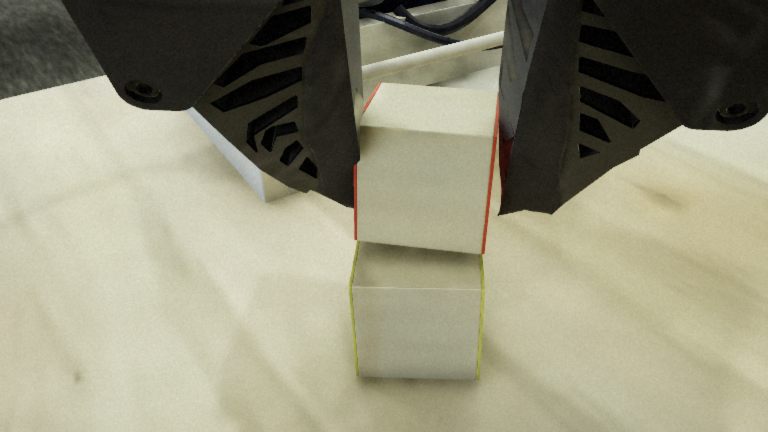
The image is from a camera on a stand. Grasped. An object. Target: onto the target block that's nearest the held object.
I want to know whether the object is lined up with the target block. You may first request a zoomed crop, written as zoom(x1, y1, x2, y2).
zoom(280, 20, 570, 310)
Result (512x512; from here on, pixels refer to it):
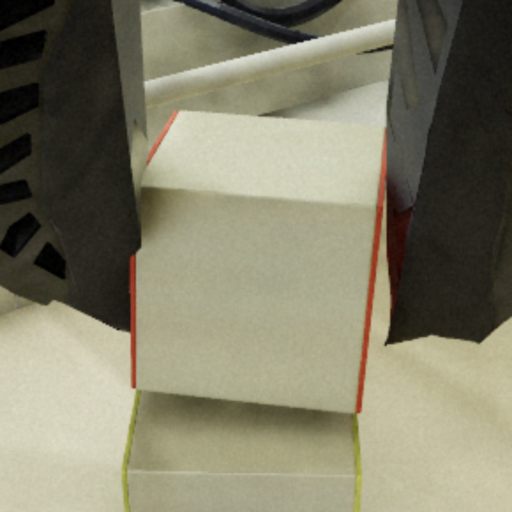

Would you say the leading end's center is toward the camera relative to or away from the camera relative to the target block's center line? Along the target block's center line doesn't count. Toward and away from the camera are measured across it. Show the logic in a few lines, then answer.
Leading end at (258,348), target block at (244,403)
Gap along the axis ≈ 2.6 mm
Pushed straight on, it lands at (258,364)
Its miss has a component of 39.7 px away from the camera
Scale that way ≈ 4.2 px/mm
Offset = 39.7 / 4.2 = 9.5 mm
=> Away

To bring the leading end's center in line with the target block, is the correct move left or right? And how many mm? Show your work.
Leading end at (258,348), target block at (244,403)
Gap along the axis ≈ 2.6 mm
Pushed straight on, it lands at (258,364)
Its miss has a component of 14.1 px right
Scale that way ≈ 7.25 px/mm
Offset = 14.1 / 7.25 = 1.9 mm
=> Left, 1.9 mm

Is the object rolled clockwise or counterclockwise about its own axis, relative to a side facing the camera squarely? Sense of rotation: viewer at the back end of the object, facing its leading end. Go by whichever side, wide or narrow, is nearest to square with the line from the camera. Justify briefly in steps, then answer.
Across its leading end, its midline runs from (152,337) to (366,360)
Square to the camera, that would run from (151,342) to (366,354)
So it's rolled about 6° clockwise
=> Clockwise

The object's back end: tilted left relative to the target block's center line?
No

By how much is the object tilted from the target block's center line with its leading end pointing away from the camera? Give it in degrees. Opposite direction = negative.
-4

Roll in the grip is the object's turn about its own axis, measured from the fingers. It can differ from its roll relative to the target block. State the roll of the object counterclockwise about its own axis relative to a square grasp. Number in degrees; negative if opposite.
-6

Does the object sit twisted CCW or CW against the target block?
It sits twisted 6° CW.
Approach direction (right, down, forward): [0.04, 0.83, 0.55]
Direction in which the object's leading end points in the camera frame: [-0.02, 0.87, 0.50]
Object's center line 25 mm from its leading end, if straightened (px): (258,187)
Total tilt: 5°
